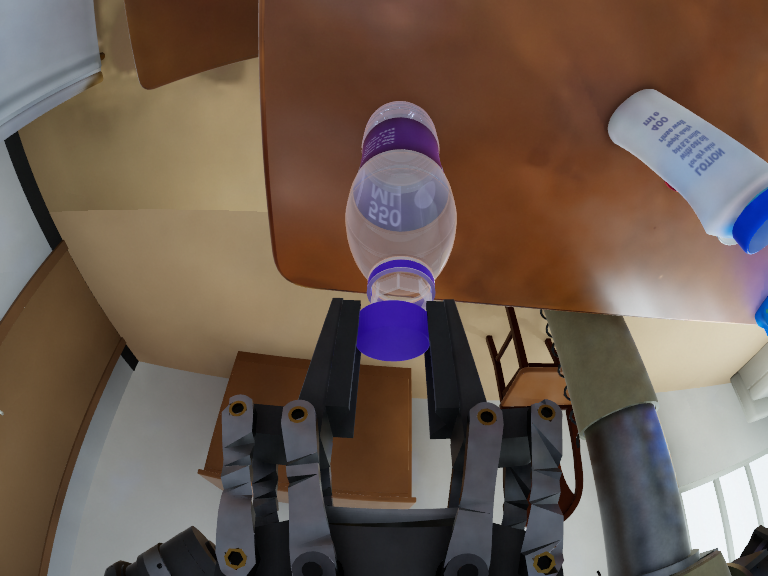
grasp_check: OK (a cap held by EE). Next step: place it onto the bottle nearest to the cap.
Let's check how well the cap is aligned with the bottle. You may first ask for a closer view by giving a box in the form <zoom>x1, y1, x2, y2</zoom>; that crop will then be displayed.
<zoom>350, 250, 480, 380</zoom>
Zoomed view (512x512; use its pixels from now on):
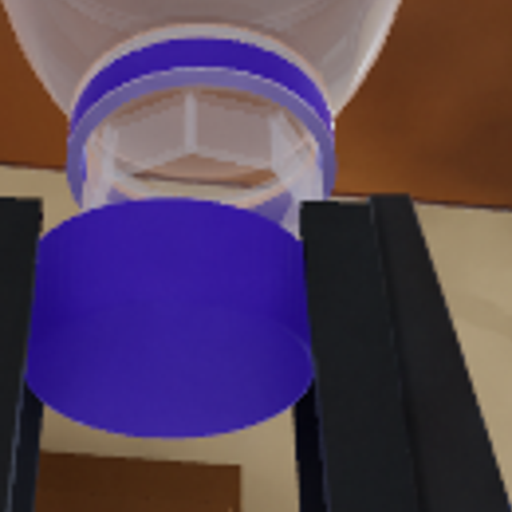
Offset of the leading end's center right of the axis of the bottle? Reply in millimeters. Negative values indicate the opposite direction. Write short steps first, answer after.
Leading end at (169, 283), bottle at (201, 231)
Gap along the axis ≈ 4.7 mm
Pushed straight on, it lands at (170, 251)
Its miss has a component of 30.6 px left
Scale that way ≈ 8.95 px/mm
Offset = 30.6 / 8.95 = 3.4 mm
Answer: -3.4
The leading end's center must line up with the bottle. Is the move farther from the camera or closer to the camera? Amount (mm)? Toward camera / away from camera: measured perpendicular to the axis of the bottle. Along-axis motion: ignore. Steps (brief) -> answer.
Leading end at (169, 283), bottle at (201, 231)
Gap along the axis ≈ 4.7 mm
Pushed straight on, it lands at (170, 251)
Its miss has a component of 21.1 px farther from the camera
Scale that way ≈ 5.87 px/mm
Offset = 21.1 / 5.87 = 3.6 mm
Answer: 3.6 mm closer
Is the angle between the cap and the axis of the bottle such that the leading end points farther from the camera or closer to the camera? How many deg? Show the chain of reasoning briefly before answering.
If it were straight, the cap would be seen about 51° from end-on
It's seen about 57° from end-on
Its back end leans 57 - 51 = 6° farther from the camera, so its leading end points closer to the camera
Answer: 6° closer
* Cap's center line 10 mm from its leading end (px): (168, 362)
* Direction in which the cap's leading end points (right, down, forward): [0.02, -0.78, 0.62]
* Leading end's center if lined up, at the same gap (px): (201, 263)
